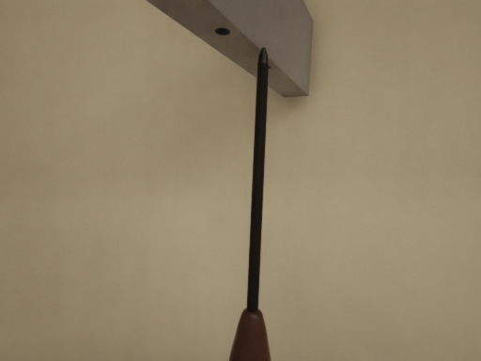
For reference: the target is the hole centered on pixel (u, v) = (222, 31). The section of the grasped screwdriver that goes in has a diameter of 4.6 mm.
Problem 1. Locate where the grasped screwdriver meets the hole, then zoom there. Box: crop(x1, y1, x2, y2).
crop(170, 10, 330, 170)
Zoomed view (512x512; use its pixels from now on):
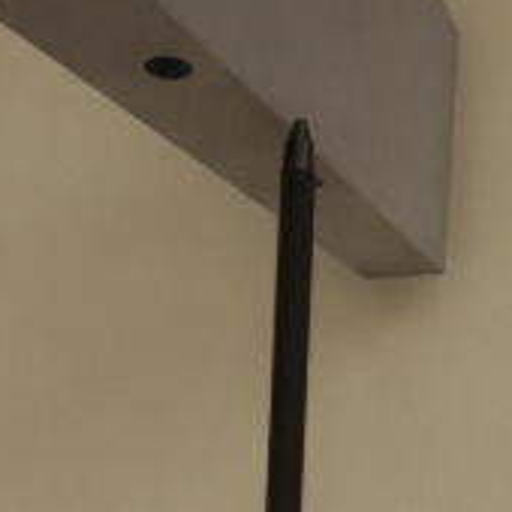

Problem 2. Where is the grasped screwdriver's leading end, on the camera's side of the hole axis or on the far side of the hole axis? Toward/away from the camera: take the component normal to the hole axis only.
far side

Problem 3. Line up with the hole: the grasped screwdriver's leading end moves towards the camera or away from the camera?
towards
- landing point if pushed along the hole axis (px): (301, 112)

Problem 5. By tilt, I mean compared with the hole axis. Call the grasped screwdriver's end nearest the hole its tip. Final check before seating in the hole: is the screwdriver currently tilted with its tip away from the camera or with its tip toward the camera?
It is tilted with its tip 5° away from the camera.

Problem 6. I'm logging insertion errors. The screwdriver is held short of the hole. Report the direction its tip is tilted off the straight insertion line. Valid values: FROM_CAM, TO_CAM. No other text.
FROM_CAM

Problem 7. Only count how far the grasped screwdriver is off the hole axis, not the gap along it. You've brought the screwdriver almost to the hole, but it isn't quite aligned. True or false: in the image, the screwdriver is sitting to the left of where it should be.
False
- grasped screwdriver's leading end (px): (300, 120)
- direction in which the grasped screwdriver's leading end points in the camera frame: [0.05, -1.00, 0.02]
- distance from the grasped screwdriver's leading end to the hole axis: 19.0 mm
